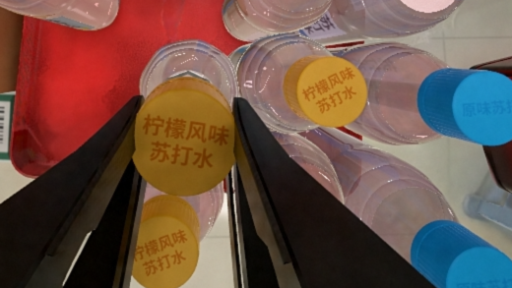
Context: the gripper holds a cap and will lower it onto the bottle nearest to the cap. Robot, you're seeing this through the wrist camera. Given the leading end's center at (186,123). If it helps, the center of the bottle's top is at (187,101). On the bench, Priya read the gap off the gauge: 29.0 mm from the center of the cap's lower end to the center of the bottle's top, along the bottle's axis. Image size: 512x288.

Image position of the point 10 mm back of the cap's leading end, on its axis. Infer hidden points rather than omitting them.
(185,133)
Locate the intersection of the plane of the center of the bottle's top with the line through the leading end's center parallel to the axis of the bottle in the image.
(188,109)
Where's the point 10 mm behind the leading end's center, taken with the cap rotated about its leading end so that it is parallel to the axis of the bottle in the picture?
(185,130)
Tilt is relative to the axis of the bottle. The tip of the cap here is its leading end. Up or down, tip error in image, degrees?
Up 5.2°
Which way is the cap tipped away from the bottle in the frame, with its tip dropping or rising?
rising
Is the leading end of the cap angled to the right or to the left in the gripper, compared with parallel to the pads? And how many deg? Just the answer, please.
0.9° left
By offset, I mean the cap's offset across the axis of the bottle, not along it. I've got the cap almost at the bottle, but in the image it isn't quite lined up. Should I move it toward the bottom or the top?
top
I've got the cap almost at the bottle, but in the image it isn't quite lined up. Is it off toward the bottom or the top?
bottom
